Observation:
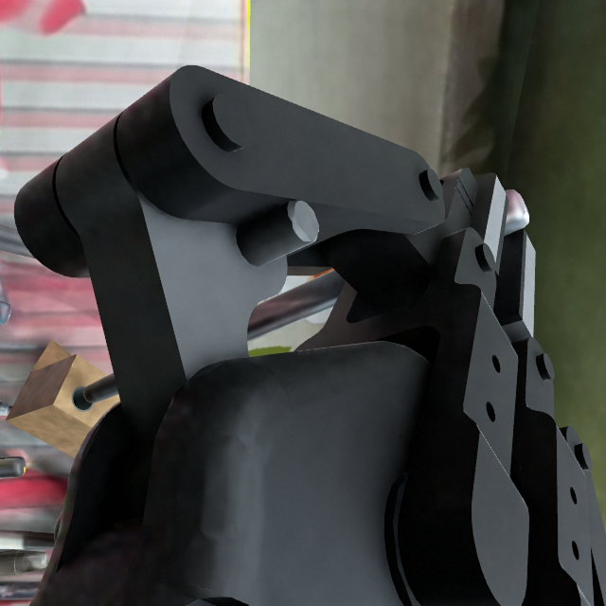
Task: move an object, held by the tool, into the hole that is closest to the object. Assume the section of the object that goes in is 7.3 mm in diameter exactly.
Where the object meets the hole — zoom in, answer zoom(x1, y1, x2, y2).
zoom(60, 350, 160, 450)
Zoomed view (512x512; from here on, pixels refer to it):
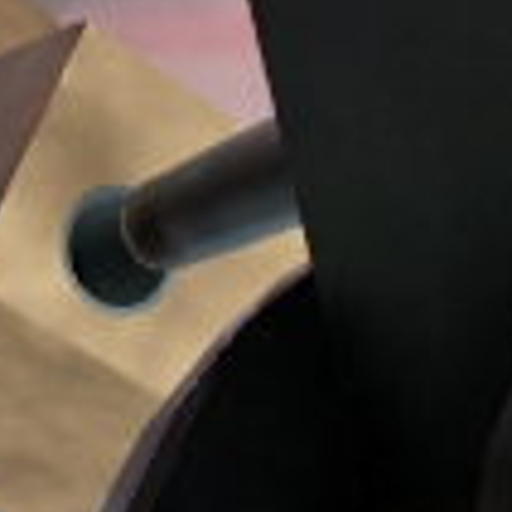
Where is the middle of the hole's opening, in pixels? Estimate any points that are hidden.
(119, 249)
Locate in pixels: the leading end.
(153, 230)
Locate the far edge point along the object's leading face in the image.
(189, 218)
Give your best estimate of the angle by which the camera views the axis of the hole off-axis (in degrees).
35°
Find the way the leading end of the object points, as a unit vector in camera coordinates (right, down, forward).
[-0.81, 0.35, 0.47]
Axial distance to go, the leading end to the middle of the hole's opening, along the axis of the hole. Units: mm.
5.6 mm
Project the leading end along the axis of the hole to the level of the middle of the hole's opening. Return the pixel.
(106, 246)
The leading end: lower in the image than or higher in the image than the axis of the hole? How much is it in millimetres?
Higher, 0.5 mm
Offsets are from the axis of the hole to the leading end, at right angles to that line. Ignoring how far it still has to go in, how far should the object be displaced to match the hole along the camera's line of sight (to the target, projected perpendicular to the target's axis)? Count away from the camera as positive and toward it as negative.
+0.9 mm
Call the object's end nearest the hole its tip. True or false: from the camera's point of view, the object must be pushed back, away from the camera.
True
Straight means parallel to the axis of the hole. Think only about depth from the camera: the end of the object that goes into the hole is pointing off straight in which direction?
Toward the camera
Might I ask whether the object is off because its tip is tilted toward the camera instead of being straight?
Yes
